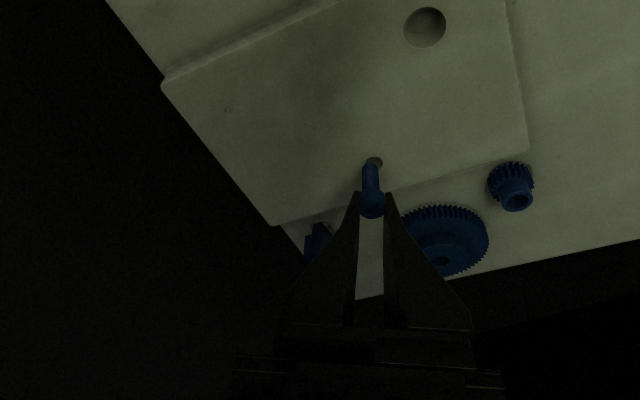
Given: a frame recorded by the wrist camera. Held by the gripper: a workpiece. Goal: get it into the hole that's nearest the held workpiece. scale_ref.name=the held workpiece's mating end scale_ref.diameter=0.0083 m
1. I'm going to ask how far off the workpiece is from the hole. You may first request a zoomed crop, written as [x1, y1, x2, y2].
[310, 130, 430, 250]
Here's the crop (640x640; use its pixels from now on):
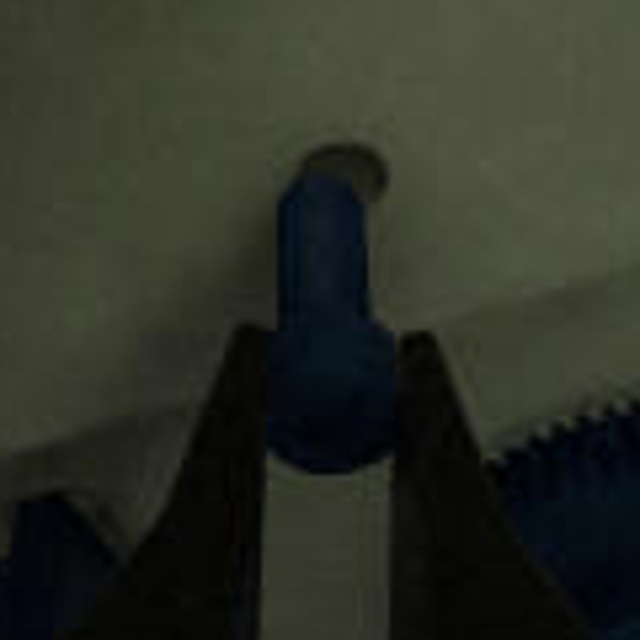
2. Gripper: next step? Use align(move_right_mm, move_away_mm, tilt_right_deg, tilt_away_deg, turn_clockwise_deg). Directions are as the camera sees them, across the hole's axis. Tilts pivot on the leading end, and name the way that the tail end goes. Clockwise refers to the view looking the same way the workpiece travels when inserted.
align(2.2, 5.1, 0, -1, 0)
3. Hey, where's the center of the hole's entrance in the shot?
(341,179)
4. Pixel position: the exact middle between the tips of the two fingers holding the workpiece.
(339,382)
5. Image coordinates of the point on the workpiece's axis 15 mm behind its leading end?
(326,320)
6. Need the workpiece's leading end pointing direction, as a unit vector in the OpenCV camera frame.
[0.05, -0.71, 0.71]
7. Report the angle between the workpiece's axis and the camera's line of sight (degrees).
41
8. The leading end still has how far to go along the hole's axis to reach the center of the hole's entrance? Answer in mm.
10.1 mm
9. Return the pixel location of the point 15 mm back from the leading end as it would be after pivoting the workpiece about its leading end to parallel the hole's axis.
(326,318)
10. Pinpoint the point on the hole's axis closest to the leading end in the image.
(345,248)
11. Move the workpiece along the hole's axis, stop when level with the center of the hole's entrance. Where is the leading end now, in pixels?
(316,140)
